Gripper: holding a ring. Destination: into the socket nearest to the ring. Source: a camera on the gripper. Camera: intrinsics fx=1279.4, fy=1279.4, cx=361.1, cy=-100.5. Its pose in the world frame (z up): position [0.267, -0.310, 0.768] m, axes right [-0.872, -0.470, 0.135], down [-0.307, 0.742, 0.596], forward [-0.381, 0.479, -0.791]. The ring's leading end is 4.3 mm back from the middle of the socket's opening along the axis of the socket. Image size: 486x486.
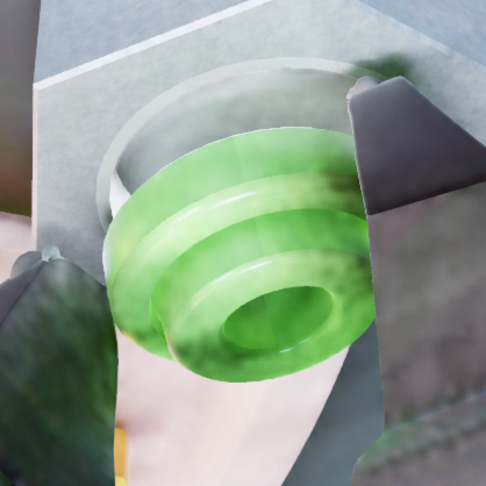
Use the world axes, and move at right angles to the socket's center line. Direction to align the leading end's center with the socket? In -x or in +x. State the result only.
-x
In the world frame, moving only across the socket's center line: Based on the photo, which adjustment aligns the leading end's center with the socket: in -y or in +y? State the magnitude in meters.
-y, 0.0014 m
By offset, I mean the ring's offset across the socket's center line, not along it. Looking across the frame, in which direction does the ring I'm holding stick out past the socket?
To the left.
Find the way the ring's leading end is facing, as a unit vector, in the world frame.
[0.17, -0.01, -0.98]
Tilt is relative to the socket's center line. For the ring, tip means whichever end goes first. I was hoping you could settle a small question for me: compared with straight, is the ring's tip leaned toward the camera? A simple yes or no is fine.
Yes
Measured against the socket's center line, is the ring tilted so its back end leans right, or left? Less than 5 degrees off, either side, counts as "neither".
Right
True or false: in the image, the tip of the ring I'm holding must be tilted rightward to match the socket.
True
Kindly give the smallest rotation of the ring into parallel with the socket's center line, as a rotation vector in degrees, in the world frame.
[1, 10, 0]
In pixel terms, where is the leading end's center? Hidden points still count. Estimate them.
(253, 221)
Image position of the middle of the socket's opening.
(276, 189)
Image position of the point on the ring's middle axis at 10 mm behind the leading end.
(273, 298)
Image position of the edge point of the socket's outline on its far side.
(285, 292)
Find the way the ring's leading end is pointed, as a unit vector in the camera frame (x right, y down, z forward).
[-0.28, -0.65, 0.71]
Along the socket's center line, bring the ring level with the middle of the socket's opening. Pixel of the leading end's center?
(250, 192)
